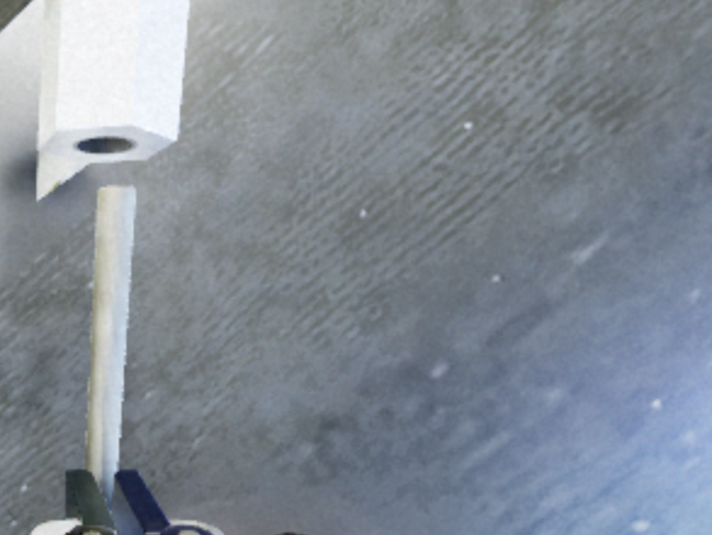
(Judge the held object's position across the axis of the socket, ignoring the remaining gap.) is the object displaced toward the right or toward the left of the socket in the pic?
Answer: toward the right
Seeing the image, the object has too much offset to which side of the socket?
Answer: The right
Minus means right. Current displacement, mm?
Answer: -3.5 mm
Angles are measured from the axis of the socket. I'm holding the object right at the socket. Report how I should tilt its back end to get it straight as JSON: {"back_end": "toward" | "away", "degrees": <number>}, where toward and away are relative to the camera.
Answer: {"back_end": "toward", "degrees": 9}
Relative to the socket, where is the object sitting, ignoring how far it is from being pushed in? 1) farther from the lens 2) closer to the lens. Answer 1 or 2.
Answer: 2
